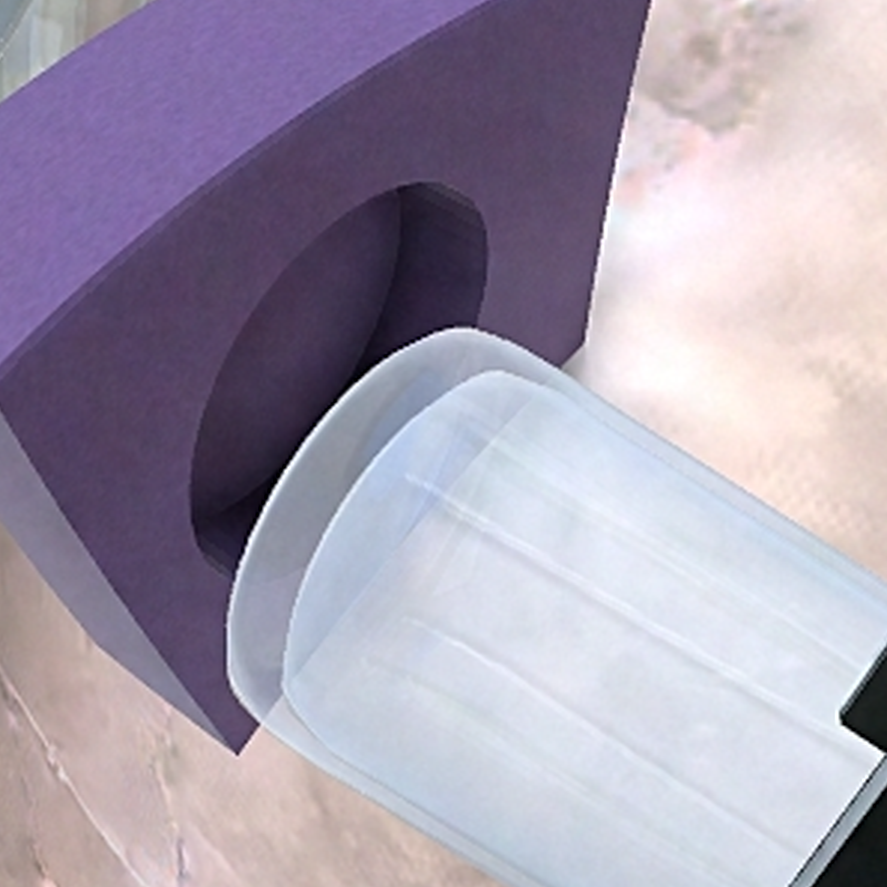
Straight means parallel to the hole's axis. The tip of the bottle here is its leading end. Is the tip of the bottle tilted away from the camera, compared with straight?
No
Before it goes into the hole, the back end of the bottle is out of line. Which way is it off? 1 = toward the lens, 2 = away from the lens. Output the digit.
2
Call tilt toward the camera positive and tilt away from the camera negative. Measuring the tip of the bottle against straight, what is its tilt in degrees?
+4°
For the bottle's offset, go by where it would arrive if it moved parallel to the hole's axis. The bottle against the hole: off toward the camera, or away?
toward the camera
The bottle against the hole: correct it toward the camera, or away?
away
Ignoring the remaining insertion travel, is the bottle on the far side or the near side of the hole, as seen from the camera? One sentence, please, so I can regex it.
It is on the near side.
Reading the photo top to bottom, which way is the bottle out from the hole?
Toward the bottom
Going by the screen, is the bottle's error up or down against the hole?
The error is down on the screen.
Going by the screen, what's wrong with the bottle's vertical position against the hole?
It's low
